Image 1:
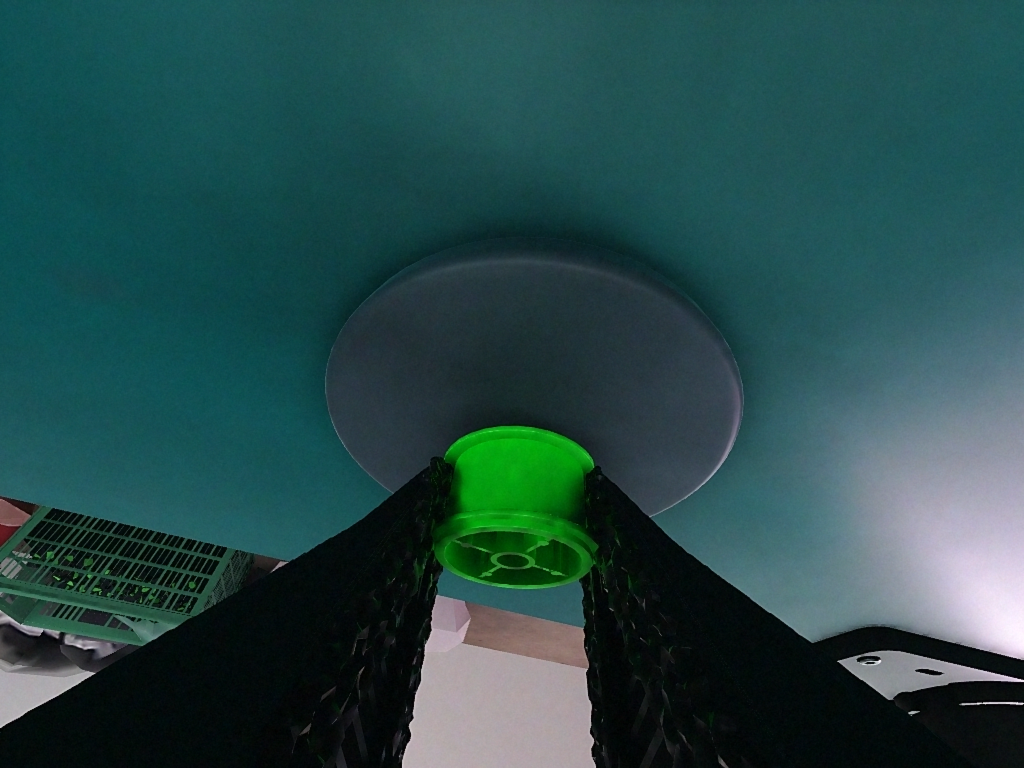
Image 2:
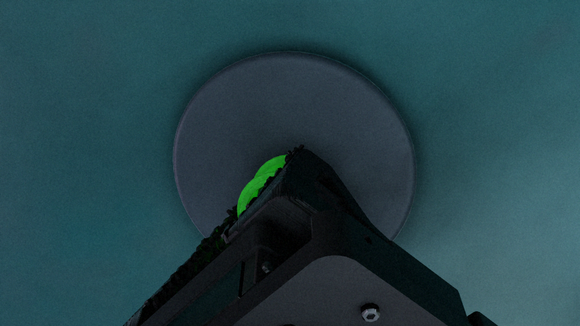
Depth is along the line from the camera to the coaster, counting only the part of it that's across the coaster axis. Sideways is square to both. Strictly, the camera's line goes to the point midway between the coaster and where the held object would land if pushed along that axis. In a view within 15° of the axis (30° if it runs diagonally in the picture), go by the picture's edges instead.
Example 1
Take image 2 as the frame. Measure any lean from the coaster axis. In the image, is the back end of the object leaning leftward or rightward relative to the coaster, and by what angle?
Leftward, 3°
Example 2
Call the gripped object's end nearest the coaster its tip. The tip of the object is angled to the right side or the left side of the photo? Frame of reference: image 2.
It is angled to the right side.
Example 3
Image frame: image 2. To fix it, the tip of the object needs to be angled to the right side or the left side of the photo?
It needs to be angled to the left side.
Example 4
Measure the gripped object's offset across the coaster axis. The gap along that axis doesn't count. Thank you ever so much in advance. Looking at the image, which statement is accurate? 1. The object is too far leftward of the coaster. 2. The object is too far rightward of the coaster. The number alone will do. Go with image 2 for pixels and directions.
2
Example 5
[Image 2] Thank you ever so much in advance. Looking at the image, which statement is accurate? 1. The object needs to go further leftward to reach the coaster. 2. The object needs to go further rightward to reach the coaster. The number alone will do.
1
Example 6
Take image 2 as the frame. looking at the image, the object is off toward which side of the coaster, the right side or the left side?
the right side
